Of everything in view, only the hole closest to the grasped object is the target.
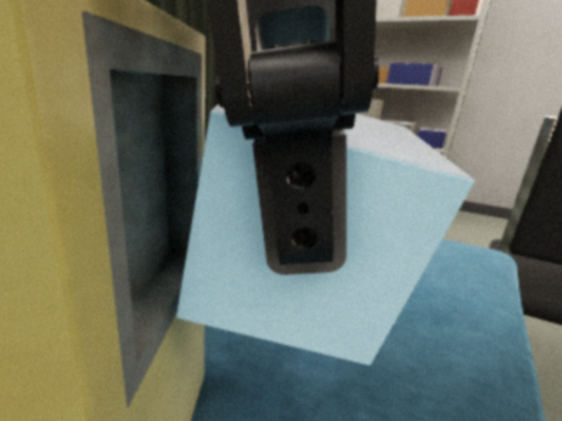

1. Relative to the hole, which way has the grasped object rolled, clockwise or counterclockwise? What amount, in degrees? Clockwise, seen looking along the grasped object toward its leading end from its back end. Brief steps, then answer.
Across its leading end, its midline runs from (198, 265) to (230, 93)
Matched to the hole, that would run from (196, 269) to (232, 92)
So it's rolled about 5° counterclockwise
Answer: Counterclockwise, 5°
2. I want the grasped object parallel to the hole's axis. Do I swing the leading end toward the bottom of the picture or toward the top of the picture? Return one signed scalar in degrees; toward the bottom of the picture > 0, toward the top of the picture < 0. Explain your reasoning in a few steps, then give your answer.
Leading end at (212, 190)
50 mm back along its center line: (340, 223)
If it were straight, that would be at (346, 201)
The difference has a component of 22.7 px toward the bottom of the picture
At about 2.7 px/mm, that's 22.7 / 2.7 = 8.4 mm
Its back end leans asin(8.4 / 50) = 10° that way, so its leading end points toward the top of the picture
Answer: 10
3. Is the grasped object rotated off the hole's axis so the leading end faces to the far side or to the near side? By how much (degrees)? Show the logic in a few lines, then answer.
If it were straight, the grasped object would be seen about 80° from end-on
It's seen about 84° from end-on
Its back end leans 84 - 80 = 4° to the far side, so its leading end points to the near side
Answer: Near side, 4°
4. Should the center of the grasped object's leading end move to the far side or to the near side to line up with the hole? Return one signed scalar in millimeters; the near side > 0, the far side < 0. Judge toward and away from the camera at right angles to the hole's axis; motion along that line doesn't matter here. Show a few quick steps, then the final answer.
Leading end at (212, 190), hole at (171, 199)
Gap along the axis ≈ 10.1 mm
Pushed straight in, it lands at (186, 188)
Its miss has a component of 14.2 px to the far side
Scale that way ≈ 0.76 px/mm
Offset = 14.2 / 0.76 = 18.7 mm
Answer: 18.7
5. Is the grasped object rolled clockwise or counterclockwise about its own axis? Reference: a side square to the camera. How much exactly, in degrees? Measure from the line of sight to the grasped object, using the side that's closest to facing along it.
Counterclockwise, 22°
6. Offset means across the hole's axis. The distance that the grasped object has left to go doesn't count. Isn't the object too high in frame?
Yes
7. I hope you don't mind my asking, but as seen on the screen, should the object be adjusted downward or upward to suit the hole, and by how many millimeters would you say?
Downward, 4.4 mm
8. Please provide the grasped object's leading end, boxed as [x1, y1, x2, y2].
[175, 82, 243, 318]
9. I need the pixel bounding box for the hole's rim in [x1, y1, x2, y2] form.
[109, 68, 197, 364]
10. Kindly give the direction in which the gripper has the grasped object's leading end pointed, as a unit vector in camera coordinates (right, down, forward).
[-0.97, -0.25, -0.03]
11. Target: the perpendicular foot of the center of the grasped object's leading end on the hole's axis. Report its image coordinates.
(201, 202)
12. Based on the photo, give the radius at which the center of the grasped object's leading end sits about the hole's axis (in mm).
19.1 mm
